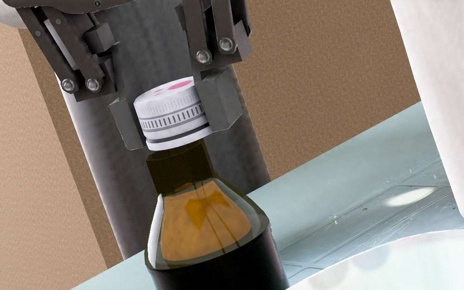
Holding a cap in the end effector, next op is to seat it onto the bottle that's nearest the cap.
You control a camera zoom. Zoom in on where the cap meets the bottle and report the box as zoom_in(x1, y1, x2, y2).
zoom_in(110, 50, 280, 220)
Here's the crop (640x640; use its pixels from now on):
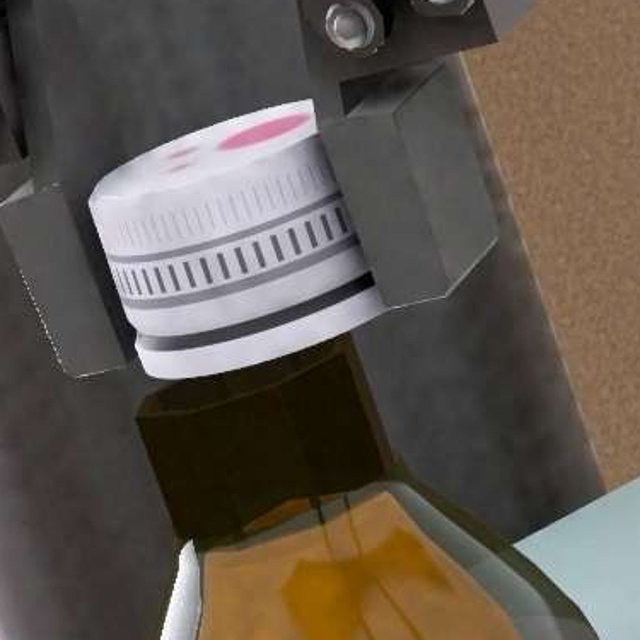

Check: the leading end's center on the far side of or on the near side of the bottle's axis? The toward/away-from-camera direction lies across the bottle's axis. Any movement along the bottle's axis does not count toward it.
Near side

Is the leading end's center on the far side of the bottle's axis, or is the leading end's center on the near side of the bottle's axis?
Near side

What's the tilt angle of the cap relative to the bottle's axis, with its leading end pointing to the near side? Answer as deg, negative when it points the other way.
-1.9

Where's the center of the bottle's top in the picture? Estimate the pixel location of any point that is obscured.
[242, 374]

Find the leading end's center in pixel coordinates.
[284, 320]

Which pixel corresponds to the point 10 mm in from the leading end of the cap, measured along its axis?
[251, 226]

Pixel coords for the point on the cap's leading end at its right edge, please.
[423, 272]

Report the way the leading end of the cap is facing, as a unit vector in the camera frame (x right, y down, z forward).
[0.31, 0.92, 0.23]

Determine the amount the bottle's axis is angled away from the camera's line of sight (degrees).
79.1

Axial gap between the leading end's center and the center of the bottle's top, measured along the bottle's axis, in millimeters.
5 mm

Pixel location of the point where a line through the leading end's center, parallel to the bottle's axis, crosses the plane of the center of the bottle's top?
[300, 367]

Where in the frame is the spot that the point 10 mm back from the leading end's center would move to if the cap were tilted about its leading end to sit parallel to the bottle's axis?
[250, 226]

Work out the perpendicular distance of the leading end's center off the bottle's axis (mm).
9
